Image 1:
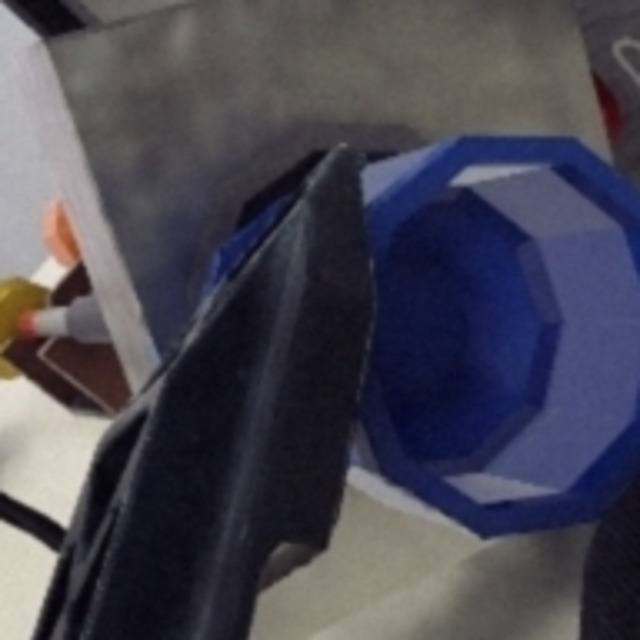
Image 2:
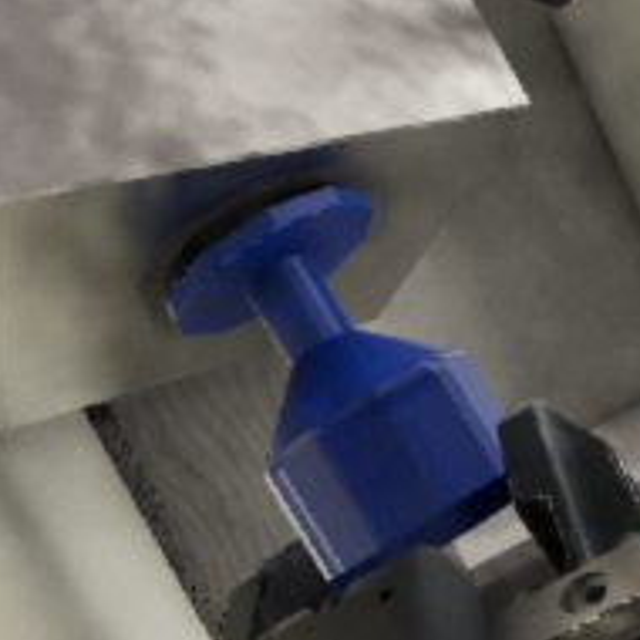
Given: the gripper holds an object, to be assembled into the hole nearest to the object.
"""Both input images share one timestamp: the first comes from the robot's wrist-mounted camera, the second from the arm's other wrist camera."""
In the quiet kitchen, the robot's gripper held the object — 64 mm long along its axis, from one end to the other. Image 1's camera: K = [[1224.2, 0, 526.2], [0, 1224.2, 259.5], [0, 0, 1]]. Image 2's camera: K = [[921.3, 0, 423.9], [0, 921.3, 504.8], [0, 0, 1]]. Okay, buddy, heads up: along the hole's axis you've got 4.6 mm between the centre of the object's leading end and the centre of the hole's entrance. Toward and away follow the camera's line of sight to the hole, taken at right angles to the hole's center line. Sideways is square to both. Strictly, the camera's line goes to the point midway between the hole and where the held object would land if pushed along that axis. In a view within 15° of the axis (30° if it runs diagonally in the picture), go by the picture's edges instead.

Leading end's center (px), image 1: [330, 330]
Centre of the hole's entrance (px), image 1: [355, 284]
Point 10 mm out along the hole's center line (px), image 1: [378, 291]
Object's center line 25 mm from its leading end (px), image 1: [393, 330]
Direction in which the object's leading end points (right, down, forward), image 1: [-0.49, 0.05, 0.87]
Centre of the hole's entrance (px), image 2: [266, 253]
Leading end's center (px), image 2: [266, 256]
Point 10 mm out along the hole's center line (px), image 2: [287, 295]
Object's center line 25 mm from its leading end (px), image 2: [334, 367]
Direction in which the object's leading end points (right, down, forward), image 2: [-0.52, -0.85, 0.00]
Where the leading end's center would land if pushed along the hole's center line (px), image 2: [255, 236]
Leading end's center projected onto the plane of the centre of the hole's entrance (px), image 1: [321, 326]
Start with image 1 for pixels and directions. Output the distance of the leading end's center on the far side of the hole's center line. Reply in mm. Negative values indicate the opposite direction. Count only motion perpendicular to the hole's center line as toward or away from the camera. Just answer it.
-3
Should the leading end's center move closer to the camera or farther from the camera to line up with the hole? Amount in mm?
3 mm farther
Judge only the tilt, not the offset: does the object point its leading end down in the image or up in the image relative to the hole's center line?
Down
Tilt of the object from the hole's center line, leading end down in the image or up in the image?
Down
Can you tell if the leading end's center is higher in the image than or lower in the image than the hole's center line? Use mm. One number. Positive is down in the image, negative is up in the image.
8
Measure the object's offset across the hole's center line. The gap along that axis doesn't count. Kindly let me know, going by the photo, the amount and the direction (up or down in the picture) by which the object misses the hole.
Down, 8 mm
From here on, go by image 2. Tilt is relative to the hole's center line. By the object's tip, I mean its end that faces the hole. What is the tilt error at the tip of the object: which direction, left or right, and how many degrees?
Left, 5°
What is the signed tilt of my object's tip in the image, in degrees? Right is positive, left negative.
-5°
